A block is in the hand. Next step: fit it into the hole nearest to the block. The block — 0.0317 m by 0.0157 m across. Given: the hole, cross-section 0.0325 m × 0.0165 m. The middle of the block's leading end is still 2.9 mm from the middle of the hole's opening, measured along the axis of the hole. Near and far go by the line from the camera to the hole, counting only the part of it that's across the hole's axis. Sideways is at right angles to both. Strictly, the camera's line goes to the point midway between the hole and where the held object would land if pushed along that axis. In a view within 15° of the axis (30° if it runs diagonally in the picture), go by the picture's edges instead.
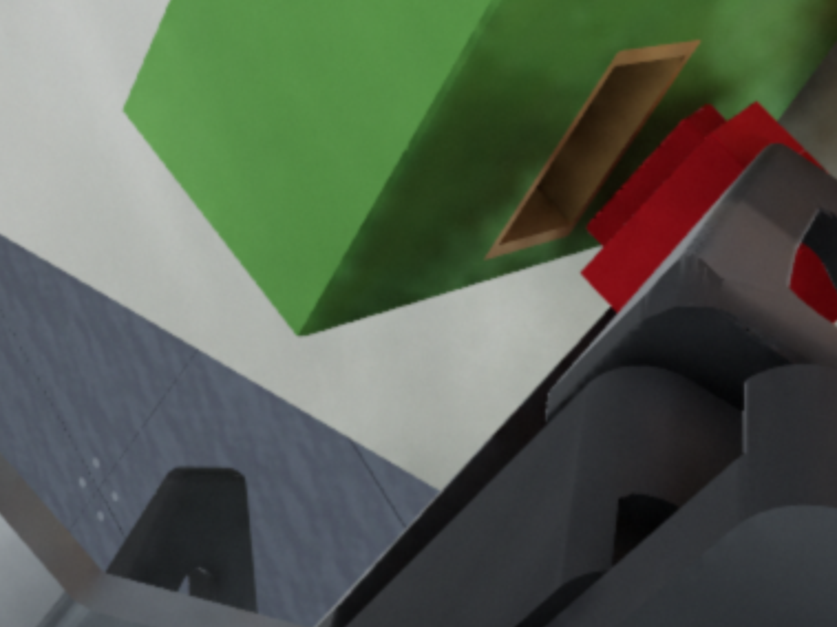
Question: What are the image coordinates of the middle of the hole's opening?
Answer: (591, 151)
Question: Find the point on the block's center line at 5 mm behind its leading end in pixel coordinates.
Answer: (669, 190)
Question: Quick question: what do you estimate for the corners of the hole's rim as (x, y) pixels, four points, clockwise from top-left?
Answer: (614, 66), (686, 55), (571, 224), (498, 245)
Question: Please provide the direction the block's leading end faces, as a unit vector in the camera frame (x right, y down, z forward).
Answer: [-0.68, -0.71, 0.17]
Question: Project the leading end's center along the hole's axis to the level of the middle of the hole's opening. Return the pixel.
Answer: (631, 151)
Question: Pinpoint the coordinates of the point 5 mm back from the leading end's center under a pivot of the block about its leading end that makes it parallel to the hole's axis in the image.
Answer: (668, 189)
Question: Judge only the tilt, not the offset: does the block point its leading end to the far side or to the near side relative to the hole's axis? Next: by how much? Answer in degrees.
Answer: Near side, 13.8°
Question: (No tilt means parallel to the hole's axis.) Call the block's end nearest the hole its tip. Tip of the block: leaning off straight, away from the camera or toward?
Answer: Toward
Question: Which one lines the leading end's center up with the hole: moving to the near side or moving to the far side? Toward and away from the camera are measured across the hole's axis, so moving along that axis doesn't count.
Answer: Near side
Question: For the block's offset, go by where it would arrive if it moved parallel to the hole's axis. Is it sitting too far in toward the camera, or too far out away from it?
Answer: Too far out away from it
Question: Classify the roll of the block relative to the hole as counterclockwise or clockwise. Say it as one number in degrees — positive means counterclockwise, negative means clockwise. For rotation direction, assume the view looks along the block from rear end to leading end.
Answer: 2.1
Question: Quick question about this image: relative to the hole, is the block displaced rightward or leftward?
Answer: It's displaced rightward.
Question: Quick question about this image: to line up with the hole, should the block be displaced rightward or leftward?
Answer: It should be displaced leftward.
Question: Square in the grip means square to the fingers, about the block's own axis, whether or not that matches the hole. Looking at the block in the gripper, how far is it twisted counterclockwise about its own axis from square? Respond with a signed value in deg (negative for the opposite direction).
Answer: 3.6
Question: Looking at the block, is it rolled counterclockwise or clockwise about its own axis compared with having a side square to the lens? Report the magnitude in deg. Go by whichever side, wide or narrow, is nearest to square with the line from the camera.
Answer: Counterclockwise, 32.5°
